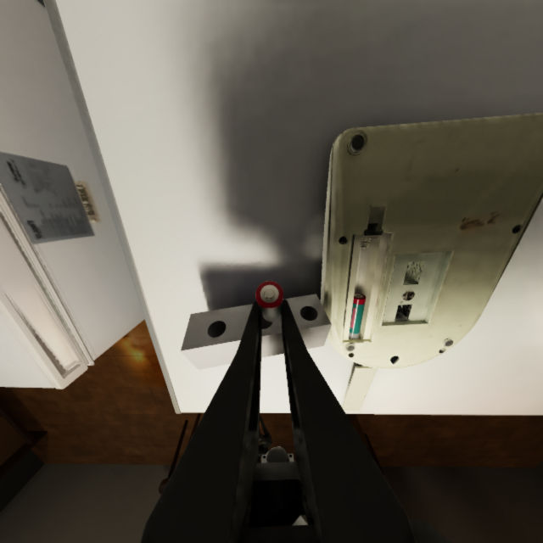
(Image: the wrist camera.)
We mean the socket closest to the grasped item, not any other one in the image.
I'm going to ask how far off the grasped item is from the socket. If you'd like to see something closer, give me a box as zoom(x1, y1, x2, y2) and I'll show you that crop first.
zoom(230, 240, 350, 360)
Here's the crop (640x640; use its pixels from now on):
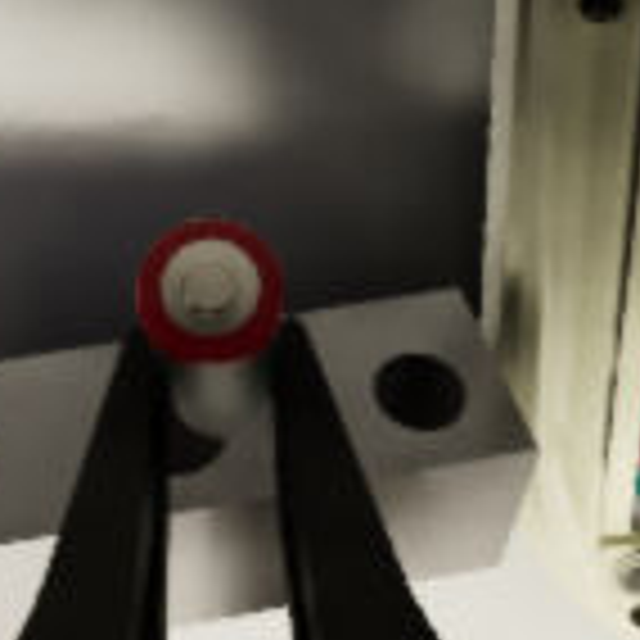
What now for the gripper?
Tilt the grasped item's tail end 24.3° further from the camera, pivoting on its leading end. Move the grasped item 7 mm to the left and 7 mm further from the camera. Then guide it straight in.
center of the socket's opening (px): [181, 431]
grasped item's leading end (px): [221, 388]
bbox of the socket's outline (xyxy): [134, 391, 228, 474]
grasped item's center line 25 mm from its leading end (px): [216, 347]
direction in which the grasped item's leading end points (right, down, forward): [0.02, 0.43, 0.90]
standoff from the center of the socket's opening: 21 mm
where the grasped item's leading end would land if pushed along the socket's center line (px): [227, 464]
